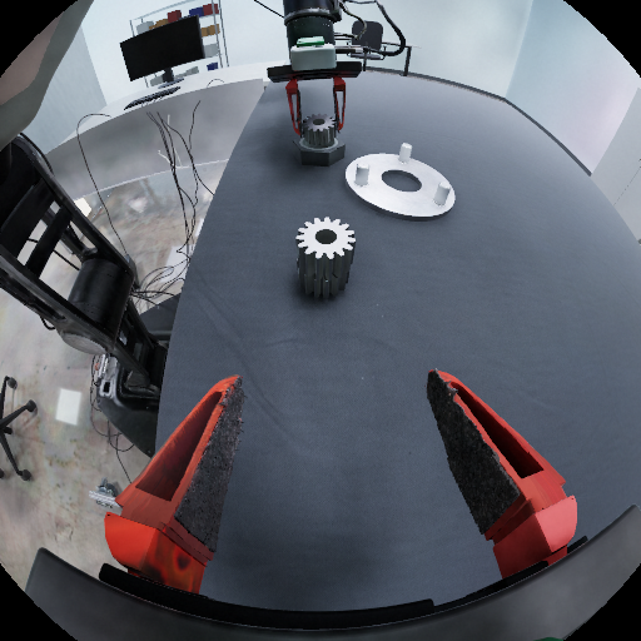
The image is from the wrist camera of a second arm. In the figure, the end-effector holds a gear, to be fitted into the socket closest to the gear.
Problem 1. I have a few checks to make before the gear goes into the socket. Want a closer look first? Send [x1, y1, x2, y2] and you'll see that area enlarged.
[260, 90, 390, 220]
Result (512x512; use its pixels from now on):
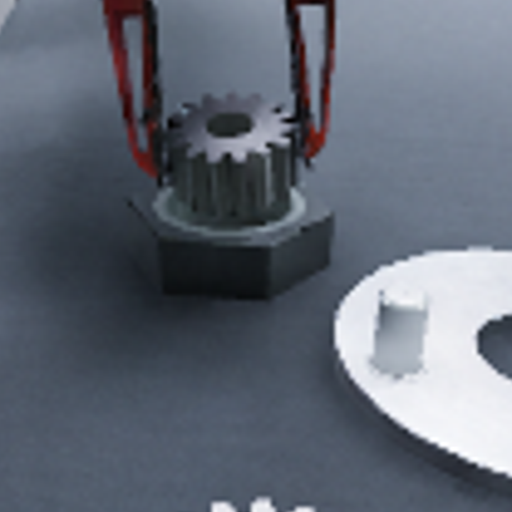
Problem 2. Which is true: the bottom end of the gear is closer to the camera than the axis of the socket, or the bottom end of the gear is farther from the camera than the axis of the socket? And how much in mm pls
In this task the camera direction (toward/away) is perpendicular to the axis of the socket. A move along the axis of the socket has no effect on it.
Hard to tell from this view: somewhere between 6.0 mm closer and 11.0 mm farther. A closer look or another angle would help.
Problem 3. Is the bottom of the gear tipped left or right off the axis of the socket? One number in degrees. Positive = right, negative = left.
+3.9
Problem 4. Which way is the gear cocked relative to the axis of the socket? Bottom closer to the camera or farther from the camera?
farther
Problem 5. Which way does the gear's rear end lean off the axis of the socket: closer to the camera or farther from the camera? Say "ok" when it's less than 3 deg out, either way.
closer
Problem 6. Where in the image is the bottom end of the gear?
[234, 182]
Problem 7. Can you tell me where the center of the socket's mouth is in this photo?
[229, 203]
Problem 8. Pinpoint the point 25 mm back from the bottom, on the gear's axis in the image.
[229, 125]
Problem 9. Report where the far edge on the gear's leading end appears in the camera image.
[233, 147]
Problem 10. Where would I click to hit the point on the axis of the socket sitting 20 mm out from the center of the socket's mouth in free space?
[229, 152]
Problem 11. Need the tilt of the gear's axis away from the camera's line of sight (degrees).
52.0 deg
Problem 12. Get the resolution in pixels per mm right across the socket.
3.0
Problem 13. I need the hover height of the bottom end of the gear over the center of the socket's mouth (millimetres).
8.8 mm
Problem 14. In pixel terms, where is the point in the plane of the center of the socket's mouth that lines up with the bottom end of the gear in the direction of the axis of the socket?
[234, 204]
